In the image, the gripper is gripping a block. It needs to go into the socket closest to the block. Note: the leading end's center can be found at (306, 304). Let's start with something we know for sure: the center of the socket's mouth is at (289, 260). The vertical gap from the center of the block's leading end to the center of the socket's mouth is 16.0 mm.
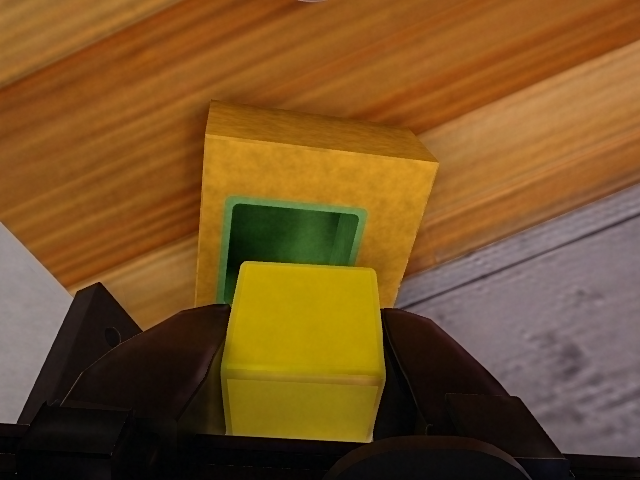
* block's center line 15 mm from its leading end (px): (303, 356)
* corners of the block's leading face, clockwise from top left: (241, 256), (376, 264), (361, 345), (246, 339)
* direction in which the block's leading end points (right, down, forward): [0.02, -0.64, 0.77]
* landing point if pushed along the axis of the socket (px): (299, 267)
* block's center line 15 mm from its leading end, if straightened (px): (314, 349)

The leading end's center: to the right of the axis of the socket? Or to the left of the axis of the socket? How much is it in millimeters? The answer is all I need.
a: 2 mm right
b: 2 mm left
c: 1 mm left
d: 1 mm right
a

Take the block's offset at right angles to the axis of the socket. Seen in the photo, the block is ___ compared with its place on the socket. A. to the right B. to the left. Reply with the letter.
A

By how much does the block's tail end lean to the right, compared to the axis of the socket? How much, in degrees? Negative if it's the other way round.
-10

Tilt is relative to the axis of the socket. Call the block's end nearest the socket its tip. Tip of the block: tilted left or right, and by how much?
Right by 10°

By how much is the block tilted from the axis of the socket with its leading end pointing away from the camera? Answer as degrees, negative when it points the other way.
-7

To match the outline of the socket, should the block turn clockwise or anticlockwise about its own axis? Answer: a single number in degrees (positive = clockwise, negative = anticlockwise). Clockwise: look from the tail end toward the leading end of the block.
7

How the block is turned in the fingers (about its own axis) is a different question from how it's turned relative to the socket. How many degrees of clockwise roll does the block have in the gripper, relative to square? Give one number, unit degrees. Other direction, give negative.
-1

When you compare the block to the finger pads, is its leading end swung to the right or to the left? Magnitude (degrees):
0°

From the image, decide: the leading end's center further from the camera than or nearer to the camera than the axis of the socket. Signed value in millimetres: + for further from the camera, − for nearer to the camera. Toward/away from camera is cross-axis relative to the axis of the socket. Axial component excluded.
3

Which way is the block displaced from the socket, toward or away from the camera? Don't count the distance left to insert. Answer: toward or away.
away
